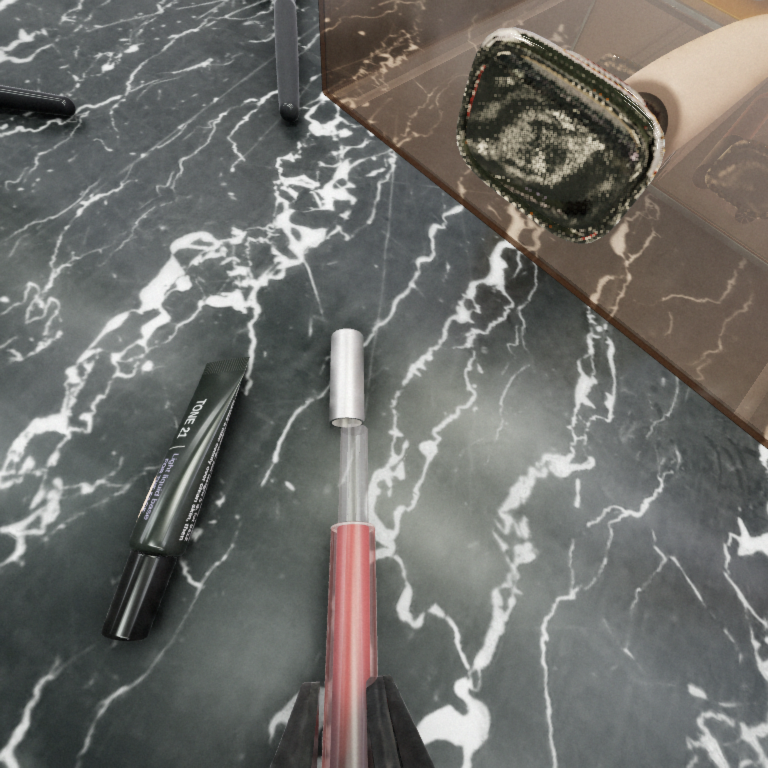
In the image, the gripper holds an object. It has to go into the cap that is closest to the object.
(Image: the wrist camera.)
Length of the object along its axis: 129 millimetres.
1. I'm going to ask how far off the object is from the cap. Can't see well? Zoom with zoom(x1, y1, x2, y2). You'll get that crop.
zoom(300, 400, 430, 530)
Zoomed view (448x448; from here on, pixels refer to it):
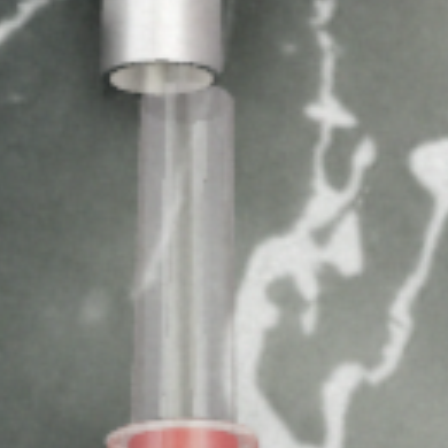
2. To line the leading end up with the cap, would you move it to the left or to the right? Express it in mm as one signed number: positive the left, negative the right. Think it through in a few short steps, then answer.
Leading end at [187, 102], cap at [161, 79]
Gap along the axis ≈ 3.5 mm
Pushed straight in, it lands at [187, 72]
Its miss has a component of 25.6 px to the right
Scale that way ≈ 8.73 px/mm
Offset = 25.6 / 8.73 = 2.9 mm
=> +2.9
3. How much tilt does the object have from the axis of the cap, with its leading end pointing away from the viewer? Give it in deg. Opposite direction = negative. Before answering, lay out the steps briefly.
If it were straight, the object would be seen about 73° from end-on
It's seen about 64° from end-on
Its tail end leans 73 - 64 = 9° toward the viewer, so its leading end points away from the viewer
=> +9
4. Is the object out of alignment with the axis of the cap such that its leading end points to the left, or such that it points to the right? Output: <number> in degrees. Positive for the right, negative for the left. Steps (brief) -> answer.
Leading end at [187, 102]
30 mm back along its center line: [183, 369]
If it were straight, that would be at [187, 379]
The difference has a component of 3.7 px to the left
At about 9.73 px/mm, that's 3.7 / 9.73 = 0.4 mm
Its tail end leans asin(0.4 / 30) = 1° that way, so its leading end points to the right
=> +1
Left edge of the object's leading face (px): [140, 102]
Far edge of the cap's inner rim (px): [161, 94]
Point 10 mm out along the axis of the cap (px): [160, 164]
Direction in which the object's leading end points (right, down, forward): [-0.03, -0.84, 0.54]
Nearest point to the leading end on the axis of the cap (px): [161, 109]
